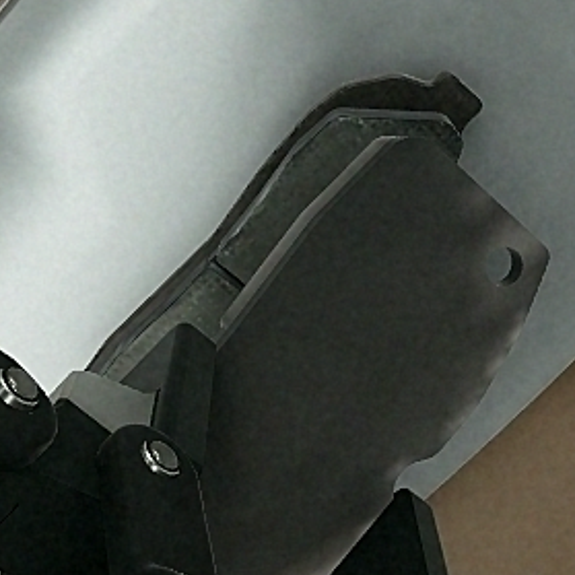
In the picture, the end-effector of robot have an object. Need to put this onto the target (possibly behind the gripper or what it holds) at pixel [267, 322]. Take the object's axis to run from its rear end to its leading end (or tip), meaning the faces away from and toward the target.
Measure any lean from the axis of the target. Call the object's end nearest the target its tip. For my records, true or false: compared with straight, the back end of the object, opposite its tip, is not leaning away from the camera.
True
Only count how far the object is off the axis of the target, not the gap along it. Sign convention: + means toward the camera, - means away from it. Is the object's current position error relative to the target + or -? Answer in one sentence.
The error is +.
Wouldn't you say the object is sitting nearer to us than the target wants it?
Yes
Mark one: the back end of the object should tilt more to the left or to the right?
left
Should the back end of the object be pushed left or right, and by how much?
Left, 11°
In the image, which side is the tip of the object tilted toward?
Left
